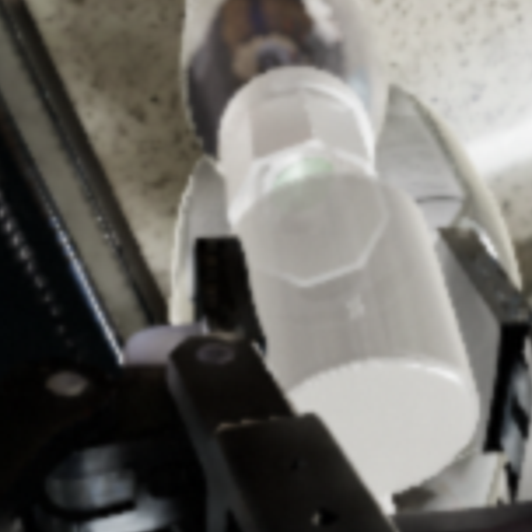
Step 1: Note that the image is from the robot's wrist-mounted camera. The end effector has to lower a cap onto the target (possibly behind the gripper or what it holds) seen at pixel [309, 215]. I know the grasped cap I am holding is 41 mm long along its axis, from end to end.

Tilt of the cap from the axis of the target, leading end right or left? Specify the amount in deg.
1.3° left

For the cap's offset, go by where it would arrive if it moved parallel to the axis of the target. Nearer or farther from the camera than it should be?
farther

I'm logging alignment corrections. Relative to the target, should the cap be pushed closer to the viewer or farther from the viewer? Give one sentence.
It should be pushed closer to the viewer.

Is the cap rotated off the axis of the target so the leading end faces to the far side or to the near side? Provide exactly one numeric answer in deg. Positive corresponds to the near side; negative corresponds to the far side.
12.5

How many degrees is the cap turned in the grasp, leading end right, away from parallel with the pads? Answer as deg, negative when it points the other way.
-0.2
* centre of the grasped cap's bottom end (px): x=326, y=254
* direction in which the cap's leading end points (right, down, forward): [0.00, -0.52, 0.85]
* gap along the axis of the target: 11.9 mm
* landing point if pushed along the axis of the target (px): x=320, y=223
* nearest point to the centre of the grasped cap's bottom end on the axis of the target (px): x=315, y=245
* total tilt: 12.6°
